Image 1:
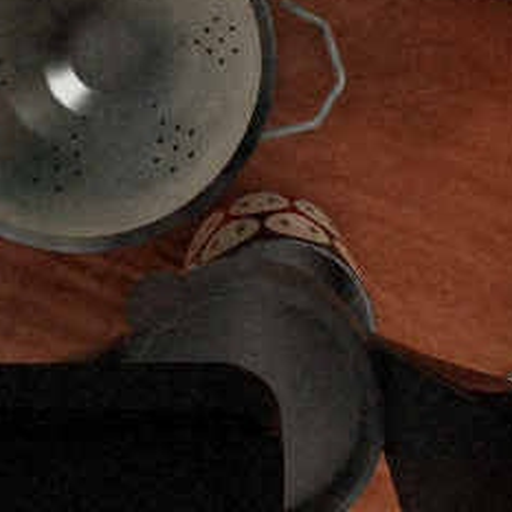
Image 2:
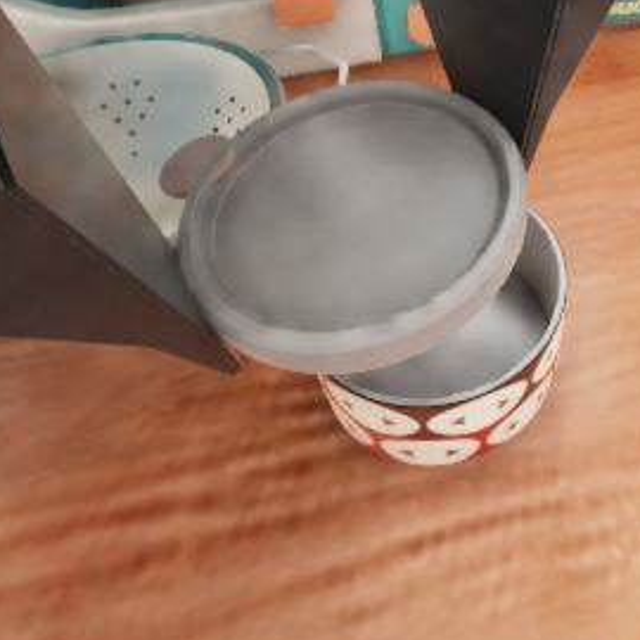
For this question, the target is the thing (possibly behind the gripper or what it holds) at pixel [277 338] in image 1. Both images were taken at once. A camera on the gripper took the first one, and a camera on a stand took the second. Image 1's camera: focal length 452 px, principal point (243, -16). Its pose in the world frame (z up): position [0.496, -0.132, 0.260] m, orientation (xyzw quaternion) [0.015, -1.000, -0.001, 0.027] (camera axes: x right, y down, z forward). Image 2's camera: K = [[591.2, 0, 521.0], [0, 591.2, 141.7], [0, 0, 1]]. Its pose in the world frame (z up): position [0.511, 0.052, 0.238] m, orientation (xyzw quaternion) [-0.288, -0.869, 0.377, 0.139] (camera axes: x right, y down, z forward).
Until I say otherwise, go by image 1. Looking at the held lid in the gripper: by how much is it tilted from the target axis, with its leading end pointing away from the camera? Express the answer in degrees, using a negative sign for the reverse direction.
0
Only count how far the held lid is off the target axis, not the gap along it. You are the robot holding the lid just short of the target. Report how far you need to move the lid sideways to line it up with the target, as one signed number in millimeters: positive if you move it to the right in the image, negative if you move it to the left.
+9.8 mm
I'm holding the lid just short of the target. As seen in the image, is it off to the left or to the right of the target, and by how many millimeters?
To the left, 9.8 mm
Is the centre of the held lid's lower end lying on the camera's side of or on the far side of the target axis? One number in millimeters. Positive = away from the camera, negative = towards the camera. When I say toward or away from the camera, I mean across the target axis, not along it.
-7.6
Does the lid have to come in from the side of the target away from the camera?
No
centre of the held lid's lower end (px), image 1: (247, 383)
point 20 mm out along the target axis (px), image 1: (286, 397)
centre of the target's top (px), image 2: (434, 273)
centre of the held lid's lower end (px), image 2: (365, 216)
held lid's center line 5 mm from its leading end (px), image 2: (360, 201)
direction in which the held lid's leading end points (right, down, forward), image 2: [0.02, 0.70, 0.72]
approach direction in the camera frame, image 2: [-0.03, 0.74, 0.68]
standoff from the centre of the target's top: 22.4 mm
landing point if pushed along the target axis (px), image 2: (380, 279)
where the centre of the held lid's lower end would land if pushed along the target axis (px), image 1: (242, 318)
